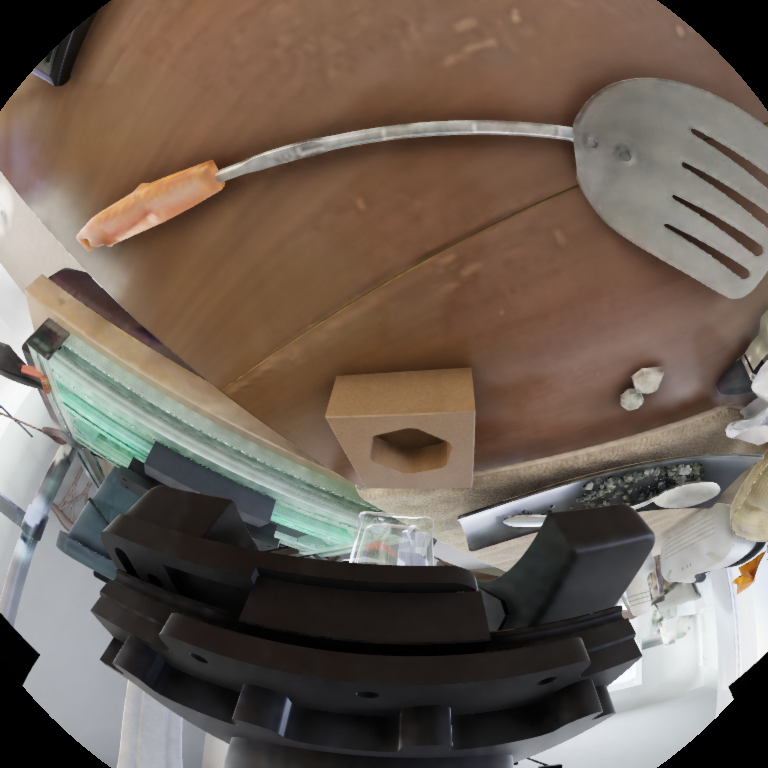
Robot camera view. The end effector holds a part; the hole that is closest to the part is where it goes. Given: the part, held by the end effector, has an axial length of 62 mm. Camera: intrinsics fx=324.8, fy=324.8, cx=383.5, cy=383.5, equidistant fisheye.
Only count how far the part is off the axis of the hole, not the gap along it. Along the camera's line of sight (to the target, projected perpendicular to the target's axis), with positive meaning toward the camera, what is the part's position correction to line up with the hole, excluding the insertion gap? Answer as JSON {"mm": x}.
{"mm": 4.4}
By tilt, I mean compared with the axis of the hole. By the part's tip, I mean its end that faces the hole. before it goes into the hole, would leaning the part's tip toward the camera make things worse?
yes
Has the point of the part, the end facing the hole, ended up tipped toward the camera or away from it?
Toward the camera
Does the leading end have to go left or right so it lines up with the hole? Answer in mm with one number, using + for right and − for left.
3.5
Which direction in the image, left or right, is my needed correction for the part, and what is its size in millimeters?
Right, 3.5 mm
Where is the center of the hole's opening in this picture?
(409, 453)
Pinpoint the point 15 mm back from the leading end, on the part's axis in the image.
(393, 544)
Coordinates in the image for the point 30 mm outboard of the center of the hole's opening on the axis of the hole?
(404, 506)
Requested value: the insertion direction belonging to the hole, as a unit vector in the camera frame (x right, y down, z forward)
[0.11, -0.73, 0.67]
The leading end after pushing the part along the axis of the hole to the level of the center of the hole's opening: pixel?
(402, 457)
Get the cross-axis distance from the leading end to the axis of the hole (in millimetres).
5.7 mm
